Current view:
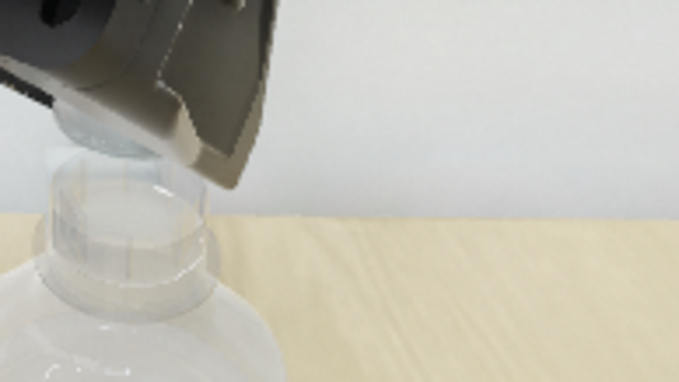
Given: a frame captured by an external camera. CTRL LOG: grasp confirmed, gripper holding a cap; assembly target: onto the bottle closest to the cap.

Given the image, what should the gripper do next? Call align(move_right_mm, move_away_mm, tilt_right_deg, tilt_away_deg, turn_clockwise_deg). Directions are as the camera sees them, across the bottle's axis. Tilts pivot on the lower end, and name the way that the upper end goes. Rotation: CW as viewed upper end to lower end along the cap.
align(-0.8, -12.2, 3, -3, 0)

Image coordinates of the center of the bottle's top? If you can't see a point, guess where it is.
(129, 189)

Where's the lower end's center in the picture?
(139, 112)

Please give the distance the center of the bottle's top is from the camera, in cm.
13.9 cm

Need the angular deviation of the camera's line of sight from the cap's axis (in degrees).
60°

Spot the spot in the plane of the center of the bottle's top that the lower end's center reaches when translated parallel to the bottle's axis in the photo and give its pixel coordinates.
(137, 144)

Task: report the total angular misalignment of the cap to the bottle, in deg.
4°
